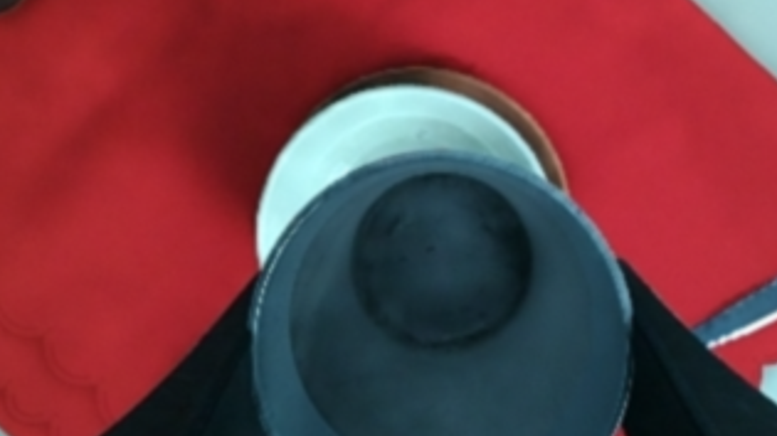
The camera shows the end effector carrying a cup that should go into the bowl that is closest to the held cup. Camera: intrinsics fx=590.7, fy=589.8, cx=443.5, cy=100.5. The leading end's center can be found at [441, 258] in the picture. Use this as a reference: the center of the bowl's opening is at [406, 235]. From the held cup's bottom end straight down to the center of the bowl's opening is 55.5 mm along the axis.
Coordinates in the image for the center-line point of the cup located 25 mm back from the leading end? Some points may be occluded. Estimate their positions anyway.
[441, 277]
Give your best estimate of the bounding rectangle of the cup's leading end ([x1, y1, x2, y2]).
[355, 172, 527, 346]
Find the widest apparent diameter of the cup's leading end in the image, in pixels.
175
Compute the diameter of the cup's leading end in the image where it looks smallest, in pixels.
172
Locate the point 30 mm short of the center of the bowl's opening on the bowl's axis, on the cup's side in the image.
[402, 256]
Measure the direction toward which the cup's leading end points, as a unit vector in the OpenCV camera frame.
[0.00, 0.05, 1.00]
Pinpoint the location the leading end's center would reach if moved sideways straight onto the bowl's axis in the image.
[396, 278]
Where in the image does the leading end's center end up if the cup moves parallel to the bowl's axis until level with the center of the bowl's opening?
[441, 220]
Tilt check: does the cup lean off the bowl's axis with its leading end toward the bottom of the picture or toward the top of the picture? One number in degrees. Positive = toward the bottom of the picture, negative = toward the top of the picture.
+4
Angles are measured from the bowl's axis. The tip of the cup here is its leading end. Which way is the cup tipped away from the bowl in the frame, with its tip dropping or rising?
dropping
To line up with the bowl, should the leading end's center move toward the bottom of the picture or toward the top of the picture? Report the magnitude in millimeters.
7 mm down
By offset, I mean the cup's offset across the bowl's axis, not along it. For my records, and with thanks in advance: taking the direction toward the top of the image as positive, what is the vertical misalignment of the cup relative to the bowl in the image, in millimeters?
+7 mm
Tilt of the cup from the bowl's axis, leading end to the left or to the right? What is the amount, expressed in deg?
0°
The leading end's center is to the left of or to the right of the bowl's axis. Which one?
Right
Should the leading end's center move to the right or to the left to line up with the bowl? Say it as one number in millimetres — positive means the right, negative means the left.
-15
